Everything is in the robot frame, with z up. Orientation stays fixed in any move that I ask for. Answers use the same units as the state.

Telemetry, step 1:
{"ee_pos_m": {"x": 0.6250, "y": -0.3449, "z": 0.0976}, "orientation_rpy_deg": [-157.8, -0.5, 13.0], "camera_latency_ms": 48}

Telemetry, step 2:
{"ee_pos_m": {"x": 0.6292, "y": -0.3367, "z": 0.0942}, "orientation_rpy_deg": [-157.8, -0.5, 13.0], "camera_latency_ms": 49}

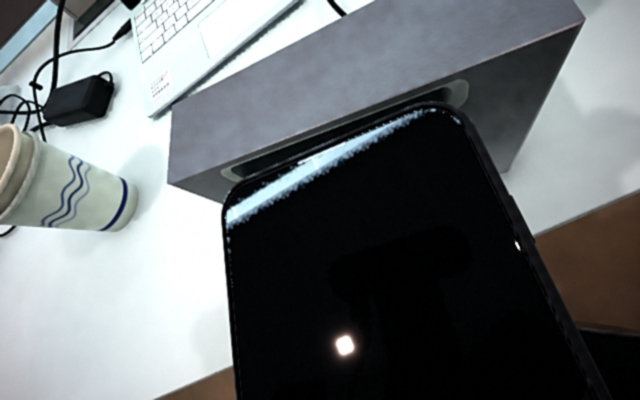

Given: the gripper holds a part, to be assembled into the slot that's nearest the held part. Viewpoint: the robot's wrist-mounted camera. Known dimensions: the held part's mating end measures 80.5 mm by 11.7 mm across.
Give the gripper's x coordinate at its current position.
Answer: 0.6292 m
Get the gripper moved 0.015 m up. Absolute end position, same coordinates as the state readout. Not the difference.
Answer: {"x": 0.6292, "y": -0.3367, "z": 0.1092}
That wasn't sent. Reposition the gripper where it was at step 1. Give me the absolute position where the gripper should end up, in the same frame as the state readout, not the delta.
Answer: {"x": 0.6250, "y": -0.3449, "z": 0.0976}
